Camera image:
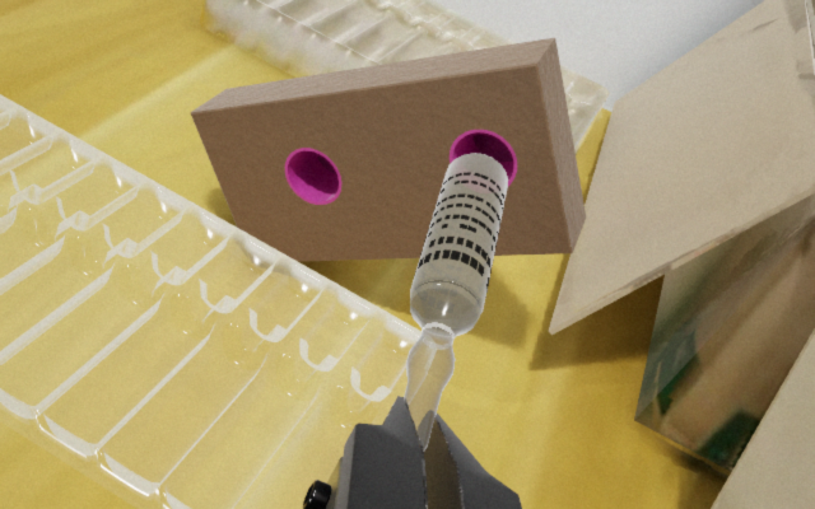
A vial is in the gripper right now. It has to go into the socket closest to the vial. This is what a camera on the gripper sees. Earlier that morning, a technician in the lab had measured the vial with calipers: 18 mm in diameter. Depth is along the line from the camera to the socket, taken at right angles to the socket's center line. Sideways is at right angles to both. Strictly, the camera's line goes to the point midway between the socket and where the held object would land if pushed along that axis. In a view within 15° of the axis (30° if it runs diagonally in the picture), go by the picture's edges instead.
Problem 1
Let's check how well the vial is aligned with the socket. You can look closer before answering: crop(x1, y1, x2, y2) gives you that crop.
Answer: crop(310, 50, 580, 320)
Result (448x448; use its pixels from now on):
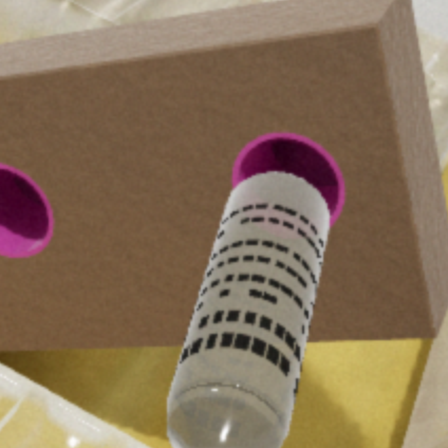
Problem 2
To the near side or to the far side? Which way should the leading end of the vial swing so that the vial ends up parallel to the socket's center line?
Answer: far side
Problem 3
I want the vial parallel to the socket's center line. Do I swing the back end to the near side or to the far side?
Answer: near side
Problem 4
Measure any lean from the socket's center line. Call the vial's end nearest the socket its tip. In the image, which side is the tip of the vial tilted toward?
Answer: Left
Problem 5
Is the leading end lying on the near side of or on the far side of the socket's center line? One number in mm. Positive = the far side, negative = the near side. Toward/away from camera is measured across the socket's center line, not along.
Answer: -2.7
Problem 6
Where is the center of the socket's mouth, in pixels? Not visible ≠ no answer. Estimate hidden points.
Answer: (287, 187)
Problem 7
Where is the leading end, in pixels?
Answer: (278, 211)
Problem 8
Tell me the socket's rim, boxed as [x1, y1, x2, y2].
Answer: [237, 138, 339, 233]
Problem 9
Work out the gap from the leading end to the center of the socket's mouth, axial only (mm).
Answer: 12.6
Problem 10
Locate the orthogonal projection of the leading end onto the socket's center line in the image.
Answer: (266, 218)
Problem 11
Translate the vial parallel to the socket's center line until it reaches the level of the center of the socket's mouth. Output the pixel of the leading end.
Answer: (299, 179)
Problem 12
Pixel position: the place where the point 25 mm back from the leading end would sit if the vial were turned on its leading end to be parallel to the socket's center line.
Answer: (231, 282)
